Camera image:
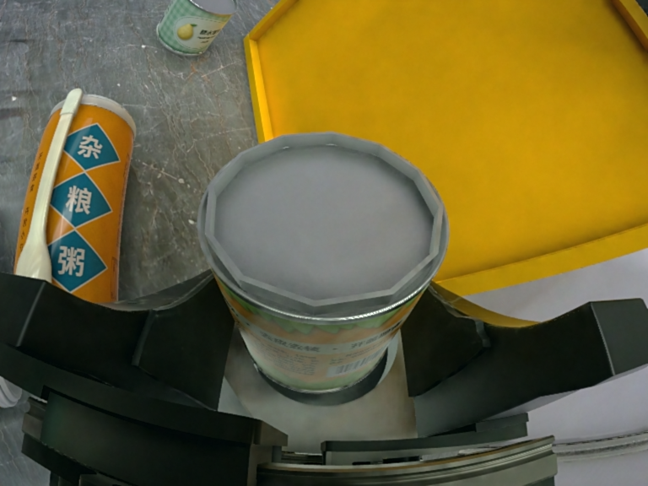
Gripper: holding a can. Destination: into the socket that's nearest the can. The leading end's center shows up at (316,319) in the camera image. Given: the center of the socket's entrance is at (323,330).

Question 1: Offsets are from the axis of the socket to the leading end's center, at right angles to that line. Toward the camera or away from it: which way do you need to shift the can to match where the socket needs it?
Toward
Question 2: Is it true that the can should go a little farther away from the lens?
No
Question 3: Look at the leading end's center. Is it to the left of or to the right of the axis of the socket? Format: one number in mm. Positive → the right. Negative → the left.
-4
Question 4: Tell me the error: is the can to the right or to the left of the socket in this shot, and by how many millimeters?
To the left, 4 millimeters
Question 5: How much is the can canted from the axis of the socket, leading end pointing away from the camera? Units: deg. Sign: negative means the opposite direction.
0
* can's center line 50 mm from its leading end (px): (320,263)
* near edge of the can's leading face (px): (308,393)
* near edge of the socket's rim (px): (315,405)
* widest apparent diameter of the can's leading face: 150 px
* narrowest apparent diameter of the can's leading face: 135 px
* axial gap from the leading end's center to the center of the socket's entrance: 3 mm
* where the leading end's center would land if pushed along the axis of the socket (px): (316,321)
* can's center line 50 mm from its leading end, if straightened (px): (320,263)
